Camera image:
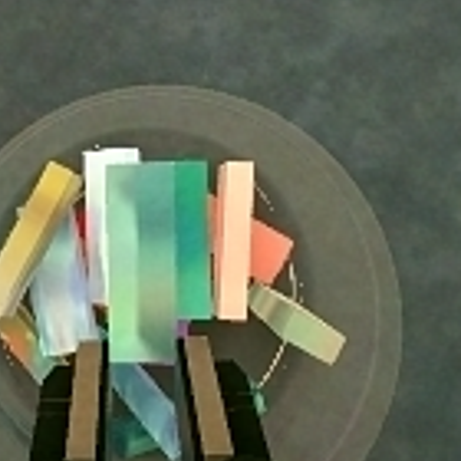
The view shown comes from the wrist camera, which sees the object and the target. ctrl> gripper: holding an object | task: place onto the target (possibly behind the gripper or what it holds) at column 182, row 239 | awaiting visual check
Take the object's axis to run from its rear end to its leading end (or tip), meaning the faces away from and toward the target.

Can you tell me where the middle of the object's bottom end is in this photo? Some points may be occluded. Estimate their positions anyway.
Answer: (140, 258)
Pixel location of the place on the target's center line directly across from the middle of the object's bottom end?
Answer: (196, 242)
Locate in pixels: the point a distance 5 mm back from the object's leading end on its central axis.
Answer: (141, 261)
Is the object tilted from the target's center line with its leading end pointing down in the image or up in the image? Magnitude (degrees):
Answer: Can't tell exactly from this view: somewhere between 27.0° up and 0.0°. A closer look or another angle would help.
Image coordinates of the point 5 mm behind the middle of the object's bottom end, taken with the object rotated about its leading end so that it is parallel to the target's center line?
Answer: (141, 259)
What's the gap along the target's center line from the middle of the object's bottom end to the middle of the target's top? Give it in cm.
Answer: Hard to tell when looking along the axis: about 1.70 to 3.80 cm. A look from the side would help.
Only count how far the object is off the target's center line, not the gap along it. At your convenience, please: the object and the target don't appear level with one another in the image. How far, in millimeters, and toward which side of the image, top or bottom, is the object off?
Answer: Toward the bottom, 3.5 mm
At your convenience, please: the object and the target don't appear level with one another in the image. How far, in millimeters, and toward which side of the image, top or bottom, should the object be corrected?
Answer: Toward the top, 3.5 mm
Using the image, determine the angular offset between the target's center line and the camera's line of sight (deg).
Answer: 5.4
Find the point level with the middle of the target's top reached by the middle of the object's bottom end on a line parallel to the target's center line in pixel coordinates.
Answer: (135, 253)
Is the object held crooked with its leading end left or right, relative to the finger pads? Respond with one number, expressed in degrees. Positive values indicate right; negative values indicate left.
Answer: -2.4
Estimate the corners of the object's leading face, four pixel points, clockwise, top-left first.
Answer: (105, 163), (171, 163), (174, 354), (108, 355)
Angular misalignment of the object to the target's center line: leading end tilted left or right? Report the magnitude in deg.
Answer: Hard to tell from this view: somewhere between 8.0° left and 20.0° right. I'd look again from closer, or from another side.
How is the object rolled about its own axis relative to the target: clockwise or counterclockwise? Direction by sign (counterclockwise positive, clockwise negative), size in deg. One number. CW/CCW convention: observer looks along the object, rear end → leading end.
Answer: -0.6
